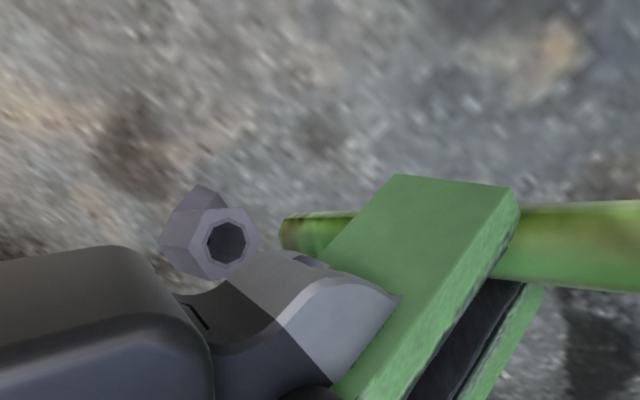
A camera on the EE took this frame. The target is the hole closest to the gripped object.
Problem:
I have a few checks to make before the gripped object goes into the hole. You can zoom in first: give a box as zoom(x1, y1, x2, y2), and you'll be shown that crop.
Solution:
zoom(140, 100, 370, 330)
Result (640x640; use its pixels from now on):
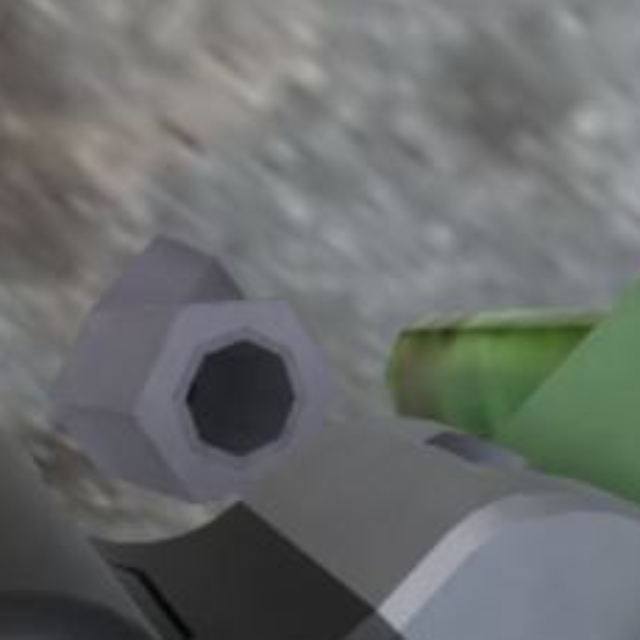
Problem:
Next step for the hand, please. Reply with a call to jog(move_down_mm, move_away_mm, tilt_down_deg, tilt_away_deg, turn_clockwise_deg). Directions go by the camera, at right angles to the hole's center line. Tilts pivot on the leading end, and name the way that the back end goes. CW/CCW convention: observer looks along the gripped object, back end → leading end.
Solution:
jog(4.1, -3.6, 1, -4, 0)
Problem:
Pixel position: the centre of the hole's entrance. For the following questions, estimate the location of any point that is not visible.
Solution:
(242, 397)
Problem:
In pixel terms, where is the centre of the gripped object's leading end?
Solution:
(425, 376)
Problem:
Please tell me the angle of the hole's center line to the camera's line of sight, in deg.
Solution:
25
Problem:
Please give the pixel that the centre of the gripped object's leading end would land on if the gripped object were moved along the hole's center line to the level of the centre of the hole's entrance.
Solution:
(271, 368)
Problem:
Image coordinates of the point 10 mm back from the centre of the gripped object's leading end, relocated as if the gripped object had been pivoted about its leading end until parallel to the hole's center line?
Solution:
(485, 379)
